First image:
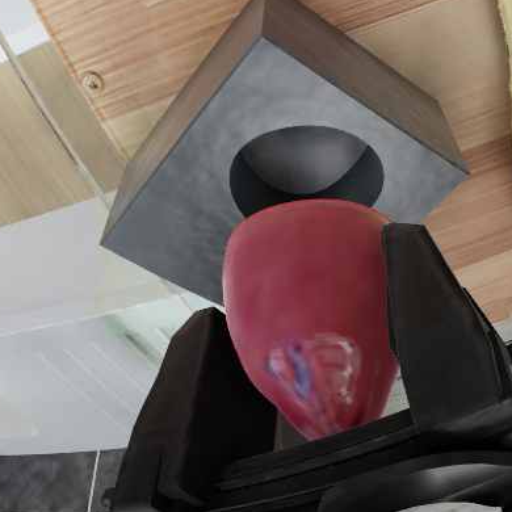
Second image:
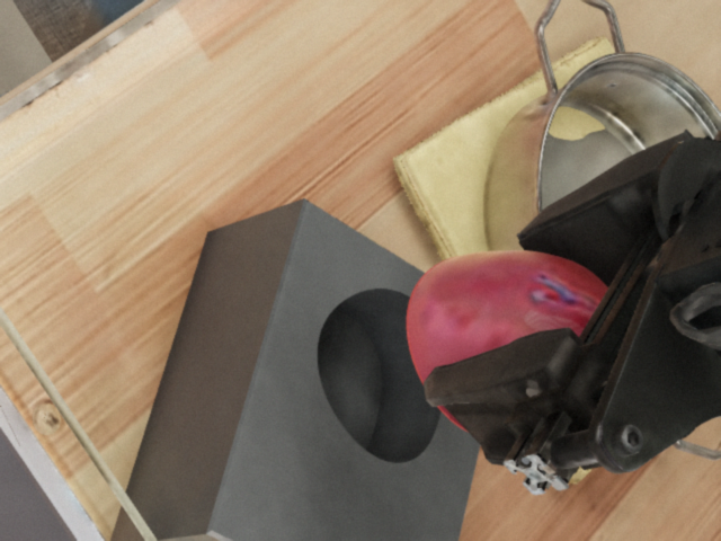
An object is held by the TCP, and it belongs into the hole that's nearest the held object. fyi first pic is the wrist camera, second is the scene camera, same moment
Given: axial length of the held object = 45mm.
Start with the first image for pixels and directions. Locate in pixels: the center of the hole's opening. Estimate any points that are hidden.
[306, 190]
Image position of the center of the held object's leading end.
[314, 267]
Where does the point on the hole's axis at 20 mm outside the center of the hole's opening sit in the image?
[309, 240]
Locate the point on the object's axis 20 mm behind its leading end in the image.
[320, 336]
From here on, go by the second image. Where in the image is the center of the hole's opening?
[386, 373]
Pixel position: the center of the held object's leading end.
[473, 344]
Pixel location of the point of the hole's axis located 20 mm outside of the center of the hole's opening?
[440, 362]
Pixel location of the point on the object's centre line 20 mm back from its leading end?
[534, 333]
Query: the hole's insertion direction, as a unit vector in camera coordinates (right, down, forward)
[-0.63, 0.18, 0.75]
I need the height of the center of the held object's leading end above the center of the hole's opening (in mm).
31.7 mm
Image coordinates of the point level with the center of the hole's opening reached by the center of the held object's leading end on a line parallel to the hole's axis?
[386, 364]
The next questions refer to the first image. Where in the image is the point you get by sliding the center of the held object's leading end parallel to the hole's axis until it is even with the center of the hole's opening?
[308, 183]
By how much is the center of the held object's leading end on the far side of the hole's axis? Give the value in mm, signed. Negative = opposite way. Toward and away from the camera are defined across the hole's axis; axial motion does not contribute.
-2.3
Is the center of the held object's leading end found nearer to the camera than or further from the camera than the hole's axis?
Nearer
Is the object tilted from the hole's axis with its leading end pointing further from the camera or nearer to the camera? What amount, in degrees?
Nearer, 1°
